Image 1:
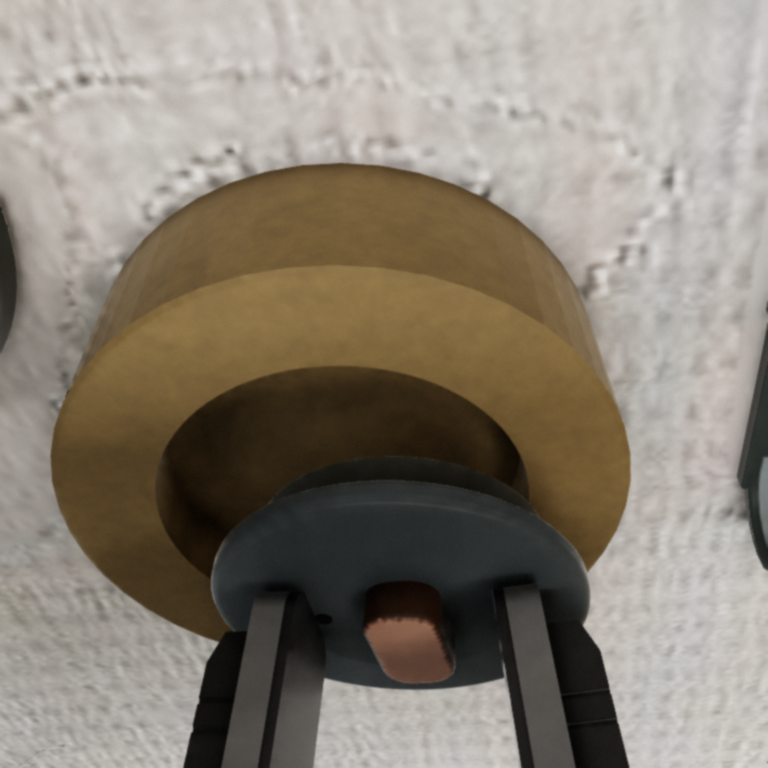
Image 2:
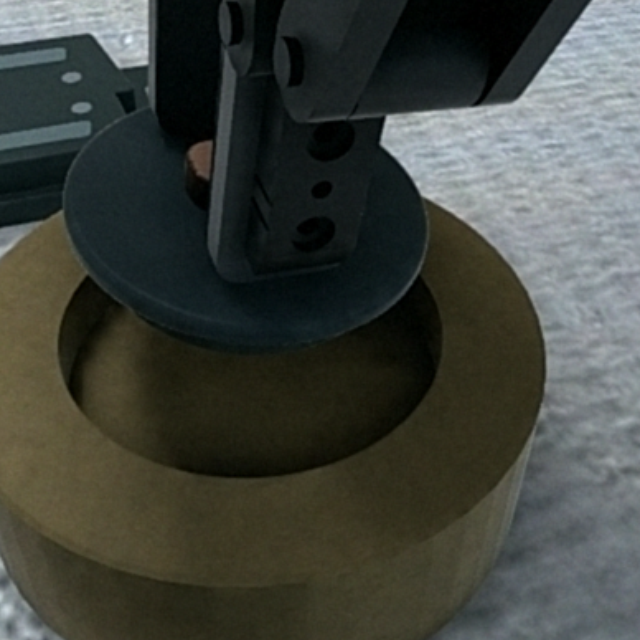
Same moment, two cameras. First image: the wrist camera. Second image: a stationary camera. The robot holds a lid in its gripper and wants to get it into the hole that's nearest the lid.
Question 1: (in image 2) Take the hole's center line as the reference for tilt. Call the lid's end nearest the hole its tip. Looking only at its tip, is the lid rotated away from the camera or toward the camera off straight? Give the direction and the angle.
Away from the camera, 3°

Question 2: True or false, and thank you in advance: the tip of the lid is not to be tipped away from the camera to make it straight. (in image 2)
True

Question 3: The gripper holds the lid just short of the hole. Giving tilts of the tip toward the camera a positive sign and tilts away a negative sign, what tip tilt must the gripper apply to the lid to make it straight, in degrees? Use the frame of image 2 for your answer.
+3°

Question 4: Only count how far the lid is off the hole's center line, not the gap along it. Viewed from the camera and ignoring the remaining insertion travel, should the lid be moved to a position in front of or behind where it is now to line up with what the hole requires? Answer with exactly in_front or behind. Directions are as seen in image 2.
in_front

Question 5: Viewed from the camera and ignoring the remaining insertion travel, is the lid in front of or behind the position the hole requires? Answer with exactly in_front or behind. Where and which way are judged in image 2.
behind

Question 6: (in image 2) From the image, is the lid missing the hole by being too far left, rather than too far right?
Yes

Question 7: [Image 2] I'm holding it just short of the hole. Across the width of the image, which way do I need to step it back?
To the right.

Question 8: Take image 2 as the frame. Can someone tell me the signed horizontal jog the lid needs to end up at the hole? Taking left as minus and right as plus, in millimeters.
+1 mm

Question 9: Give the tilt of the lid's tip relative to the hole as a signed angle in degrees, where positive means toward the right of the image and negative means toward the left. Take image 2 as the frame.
-7°

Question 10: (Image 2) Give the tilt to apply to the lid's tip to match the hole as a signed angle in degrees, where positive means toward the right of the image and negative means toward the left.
+7°

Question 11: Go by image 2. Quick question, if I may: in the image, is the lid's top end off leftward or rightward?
It is off 7° rightward.
